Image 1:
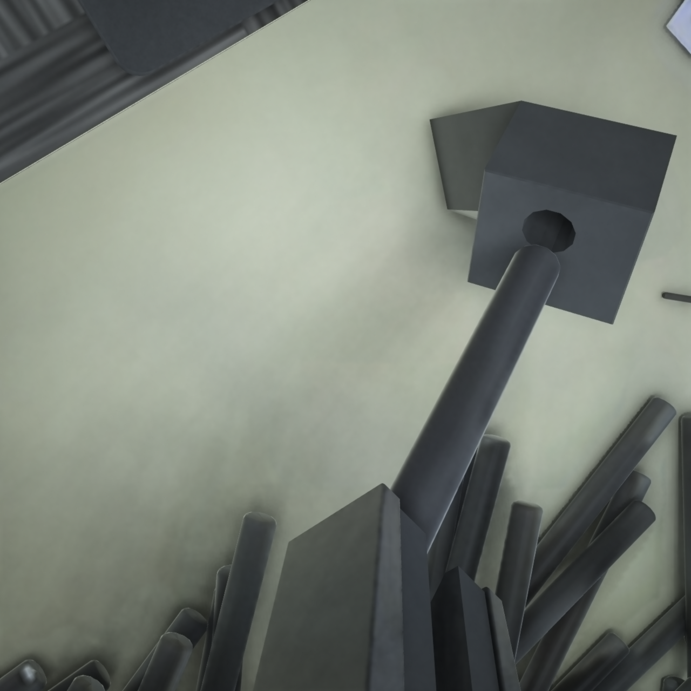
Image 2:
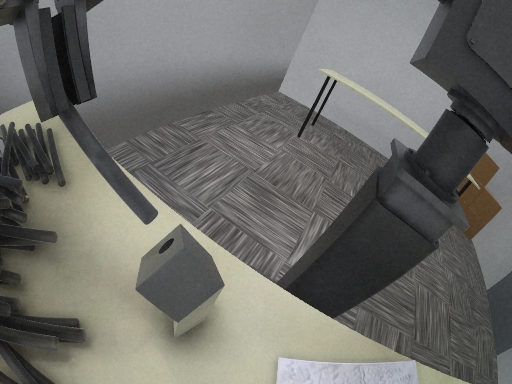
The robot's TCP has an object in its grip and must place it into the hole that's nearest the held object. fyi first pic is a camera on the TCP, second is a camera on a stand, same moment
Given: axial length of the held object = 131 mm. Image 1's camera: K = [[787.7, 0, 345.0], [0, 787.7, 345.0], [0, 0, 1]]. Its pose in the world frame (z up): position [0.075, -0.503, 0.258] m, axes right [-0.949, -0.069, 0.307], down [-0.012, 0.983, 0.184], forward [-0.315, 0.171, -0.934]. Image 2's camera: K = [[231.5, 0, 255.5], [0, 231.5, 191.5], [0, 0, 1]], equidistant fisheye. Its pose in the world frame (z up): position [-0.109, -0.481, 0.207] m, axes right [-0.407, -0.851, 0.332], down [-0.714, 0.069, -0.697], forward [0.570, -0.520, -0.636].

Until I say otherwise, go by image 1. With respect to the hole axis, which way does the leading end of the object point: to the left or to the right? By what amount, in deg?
Right, 3 degrees
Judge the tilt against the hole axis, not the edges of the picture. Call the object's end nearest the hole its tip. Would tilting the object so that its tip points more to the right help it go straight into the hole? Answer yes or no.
no
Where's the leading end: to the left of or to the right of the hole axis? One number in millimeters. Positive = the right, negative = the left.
0.5
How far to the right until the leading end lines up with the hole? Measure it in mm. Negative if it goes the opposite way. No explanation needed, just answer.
-0.5
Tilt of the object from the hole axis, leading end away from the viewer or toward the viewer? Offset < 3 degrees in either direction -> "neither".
neither
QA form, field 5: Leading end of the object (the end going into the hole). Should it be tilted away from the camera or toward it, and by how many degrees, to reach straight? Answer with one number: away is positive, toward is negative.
2°
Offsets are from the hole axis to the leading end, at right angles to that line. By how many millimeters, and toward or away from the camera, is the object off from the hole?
5.9 mm toward the camera.
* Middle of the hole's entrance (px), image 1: [548, 231]
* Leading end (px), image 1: [538, 260]
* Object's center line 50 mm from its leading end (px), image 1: [457, 421]
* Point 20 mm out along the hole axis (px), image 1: [527, 283]
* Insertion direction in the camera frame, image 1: [0.41, -0.69, 0.60]
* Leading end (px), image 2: [153, 219]
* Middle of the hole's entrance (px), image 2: [166, 245]
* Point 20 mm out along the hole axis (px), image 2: [143, 222]
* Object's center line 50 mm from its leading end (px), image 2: [97, 155]
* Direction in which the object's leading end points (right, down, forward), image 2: [0.60, 0.74, 0.30]
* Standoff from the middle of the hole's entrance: 17.6 mm
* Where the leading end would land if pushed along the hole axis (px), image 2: [173, 240]
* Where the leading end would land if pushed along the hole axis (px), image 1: [557, 215]
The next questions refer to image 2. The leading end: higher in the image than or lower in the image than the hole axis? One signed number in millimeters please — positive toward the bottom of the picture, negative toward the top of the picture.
-5.3
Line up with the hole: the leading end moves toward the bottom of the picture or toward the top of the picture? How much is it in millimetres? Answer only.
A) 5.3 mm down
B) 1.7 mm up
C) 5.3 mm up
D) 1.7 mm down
A
